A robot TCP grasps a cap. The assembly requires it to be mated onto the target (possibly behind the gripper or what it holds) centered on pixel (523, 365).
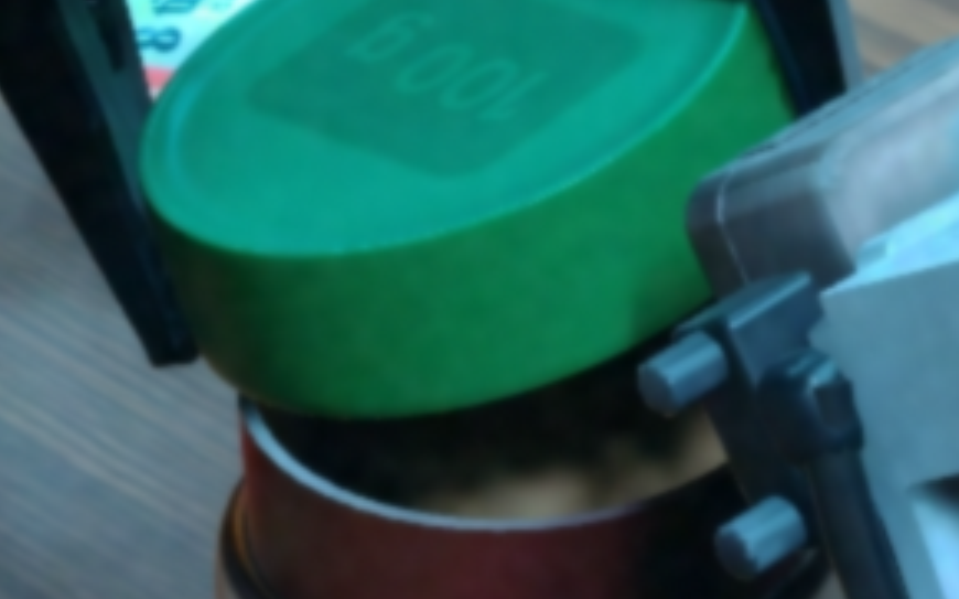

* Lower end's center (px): (501, 224)
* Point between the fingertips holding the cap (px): (500, 233)
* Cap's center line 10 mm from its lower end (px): (471, 144)
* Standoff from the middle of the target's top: 10.0 mm
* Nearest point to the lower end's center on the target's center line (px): (518, 282)
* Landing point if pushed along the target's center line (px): (506, 306)
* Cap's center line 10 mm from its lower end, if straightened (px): (495, 141)
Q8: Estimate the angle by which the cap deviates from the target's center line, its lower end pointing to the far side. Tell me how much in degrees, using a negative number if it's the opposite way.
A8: -1
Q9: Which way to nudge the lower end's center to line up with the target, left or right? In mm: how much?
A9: 1.4 mm right
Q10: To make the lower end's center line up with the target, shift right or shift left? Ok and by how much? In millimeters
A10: 1.4 mm right
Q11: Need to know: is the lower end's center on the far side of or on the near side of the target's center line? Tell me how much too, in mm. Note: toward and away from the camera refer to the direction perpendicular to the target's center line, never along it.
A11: 11.5 mm to the far side
